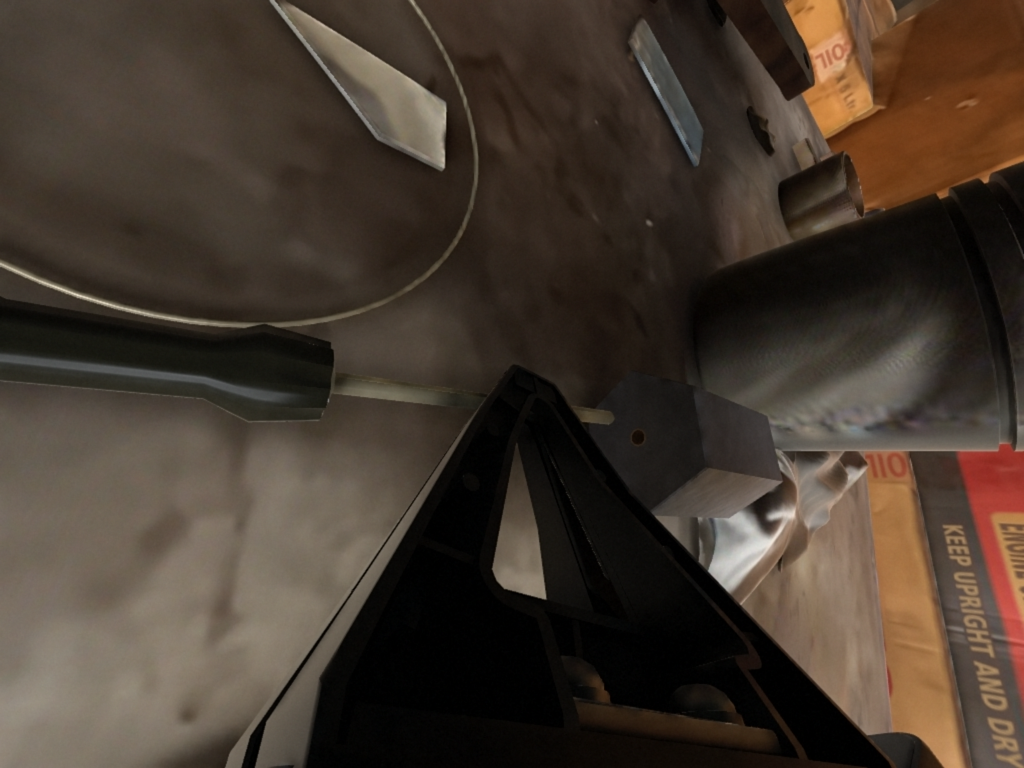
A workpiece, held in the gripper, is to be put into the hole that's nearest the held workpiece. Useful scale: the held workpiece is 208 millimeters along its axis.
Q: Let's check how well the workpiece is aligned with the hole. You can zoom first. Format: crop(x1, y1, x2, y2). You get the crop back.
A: crop(590, 380, 690, 480)
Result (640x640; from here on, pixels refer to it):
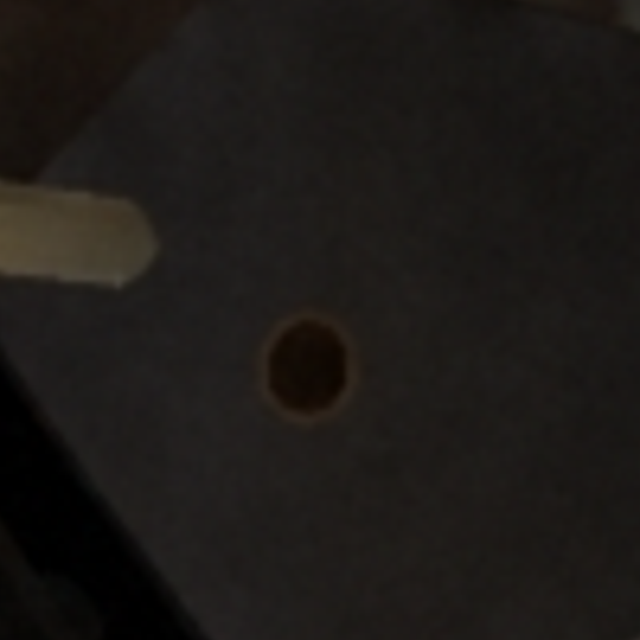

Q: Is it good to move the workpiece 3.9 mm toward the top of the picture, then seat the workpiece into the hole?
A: No. That move goes the wrong way. Swing the workpiece's tail end 4.7° toward the top of the picture, pivoting on its leading end. Move the workpiece 3.9 mm toward the bottom of the picture. Then guide it straight in.
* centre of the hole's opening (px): (307, 367)
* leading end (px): (158, 247)
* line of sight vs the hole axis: 35.9°
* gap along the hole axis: 12.6 mm
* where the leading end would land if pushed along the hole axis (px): (321, 289)
